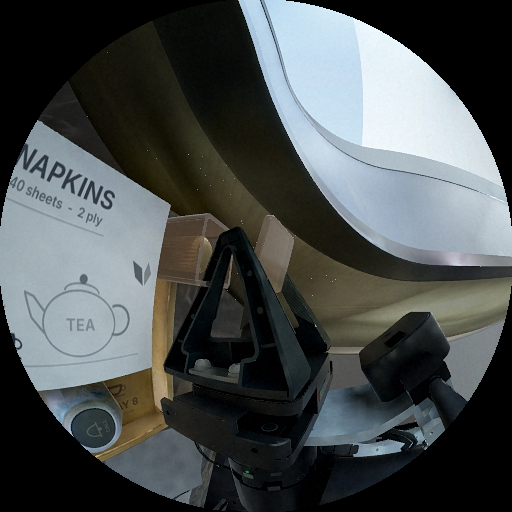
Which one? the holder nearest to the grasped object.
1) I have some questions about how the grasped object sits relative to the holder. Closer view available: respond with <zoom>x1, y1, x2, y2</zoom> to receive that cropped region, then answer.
<zoom>190, 190, 320, 320</zoom>
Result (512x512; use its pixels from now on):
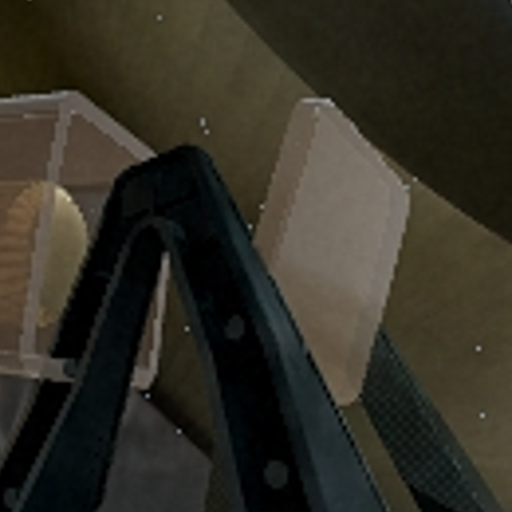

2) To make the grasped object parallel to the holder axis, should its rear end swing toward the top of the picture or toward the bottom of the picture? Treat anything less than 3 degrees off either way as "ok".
Up

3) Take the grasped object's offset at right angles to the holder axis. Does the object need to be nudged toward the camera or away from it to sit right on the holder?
Toward it

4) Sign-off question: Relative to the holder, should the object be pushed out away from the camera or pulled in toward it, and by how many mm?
In toward the camera, 11 mm

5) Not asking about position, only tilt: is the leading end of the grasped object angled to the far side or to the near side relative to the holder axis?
Far side

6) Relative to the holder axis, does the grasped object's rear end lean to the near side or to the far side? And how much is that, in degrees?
15 degrees to the near side

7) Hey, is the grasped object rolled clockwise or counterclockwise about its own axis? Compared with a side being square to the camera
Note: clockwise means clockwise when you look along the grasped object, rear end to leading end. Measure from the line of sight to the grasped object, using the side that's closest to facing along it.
Clockwise

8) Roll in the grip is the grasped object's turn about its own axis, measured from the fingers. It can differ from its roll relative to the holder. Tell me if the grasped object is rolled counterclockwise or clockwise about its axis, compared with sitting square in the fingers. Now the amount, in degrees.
1 degree clockwise

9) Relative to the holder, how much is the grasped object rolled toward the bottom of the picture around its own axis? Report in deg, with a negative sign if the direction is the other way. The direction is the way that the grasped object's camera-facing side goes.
-2

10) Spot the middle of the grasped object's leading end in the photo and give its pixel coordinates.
(321, 265)

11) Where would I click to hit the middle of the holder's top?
(113, 255)

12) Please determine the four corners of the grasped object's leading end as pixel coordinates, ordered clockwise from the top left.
(298, 86), (394, 191), (338, 403), (213, 372)

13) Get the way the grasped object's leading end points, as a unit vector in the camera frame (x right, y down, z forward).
[-0.83, -0.16, 0.53]

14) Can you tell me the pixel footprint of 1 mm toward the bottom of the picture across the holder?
6.7

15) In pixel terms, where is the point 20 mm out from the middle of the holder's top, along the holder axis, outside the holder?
(238, 258)

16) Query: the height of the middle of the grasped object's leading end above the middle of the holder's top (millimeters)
29

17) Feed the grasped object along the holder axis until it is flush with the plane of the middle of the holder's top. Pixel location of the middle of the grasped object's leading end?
(145, 259)
